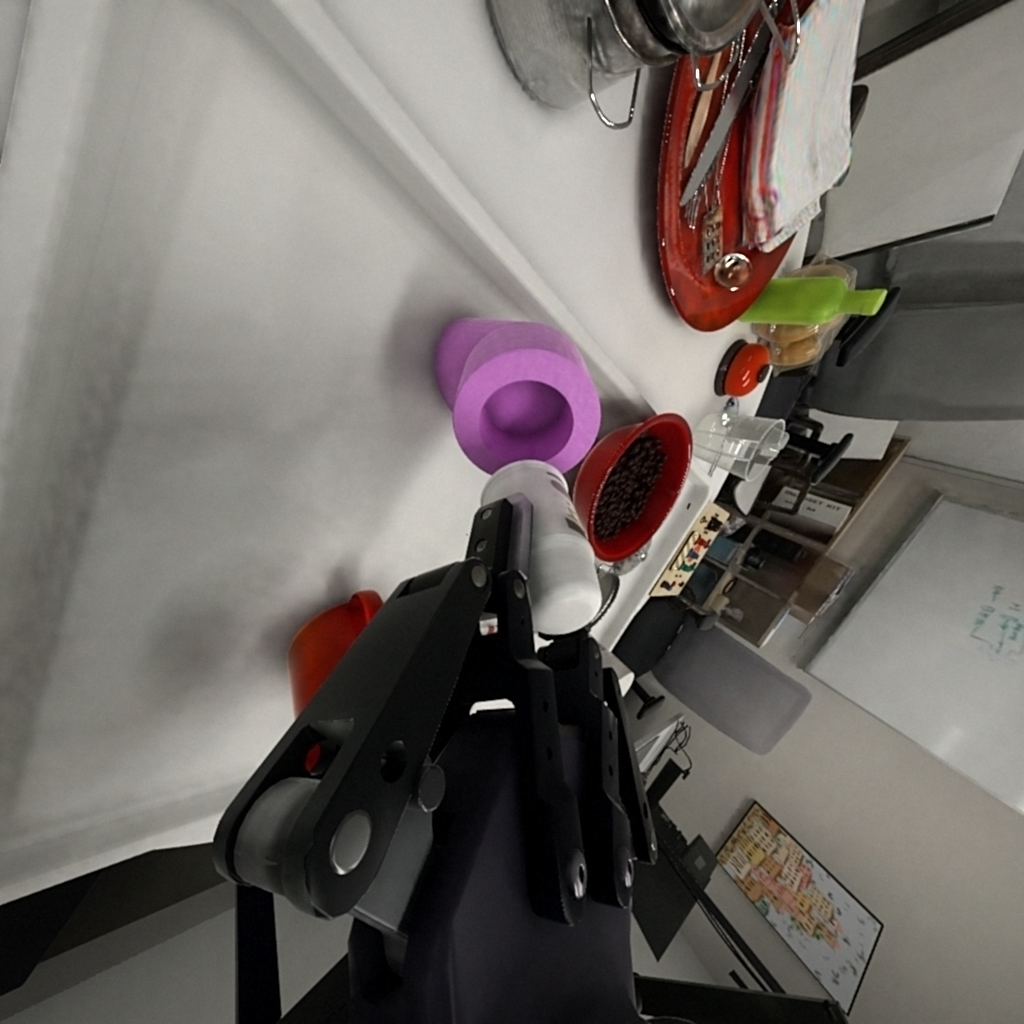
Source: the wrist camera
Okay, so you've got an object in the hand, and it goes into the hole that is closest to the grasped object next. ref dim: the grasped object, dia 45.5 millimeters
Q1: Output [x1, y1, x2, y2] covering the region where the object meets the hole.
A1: [350, 290, 760, 700]
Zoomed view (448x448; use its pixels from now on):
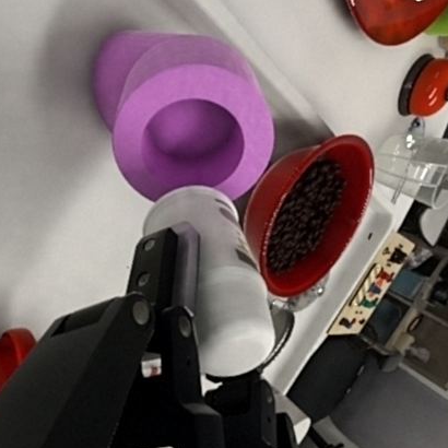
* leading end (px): [190, 228]
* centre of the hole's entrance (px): [192, 149]
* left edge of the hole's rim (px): [141, 152]
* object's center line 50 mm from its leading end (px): [218, 306]
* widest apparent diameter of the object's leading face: 96 px
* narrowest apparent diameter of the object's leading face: 76 px
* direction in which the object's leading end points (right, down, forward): [-0.18, -0.60, 0.78]
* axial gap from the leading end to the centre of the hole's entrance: 19.4 mm
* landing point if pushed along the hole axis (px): [189, 202]
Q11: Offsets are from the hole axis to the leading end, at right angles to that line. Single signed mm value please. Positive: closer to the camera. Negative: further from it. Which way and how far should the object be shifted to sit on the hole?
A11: 30.1
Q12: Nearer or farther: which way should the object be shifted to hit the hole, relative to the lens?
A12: Nearer
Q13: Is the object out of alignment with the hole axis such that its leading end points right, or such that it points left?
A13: left
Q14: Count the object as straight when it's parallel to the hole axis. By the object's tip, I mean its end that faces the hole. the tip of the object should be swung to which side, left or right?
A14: right
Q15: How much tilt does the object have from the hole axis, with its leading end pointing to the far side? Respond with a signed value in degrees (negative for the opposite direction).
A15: 6
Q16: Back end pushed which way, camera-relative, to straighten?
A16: Away from the camera.
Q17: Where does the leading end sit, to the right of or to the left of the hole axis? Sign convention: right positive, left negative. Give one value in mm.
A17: -2.3
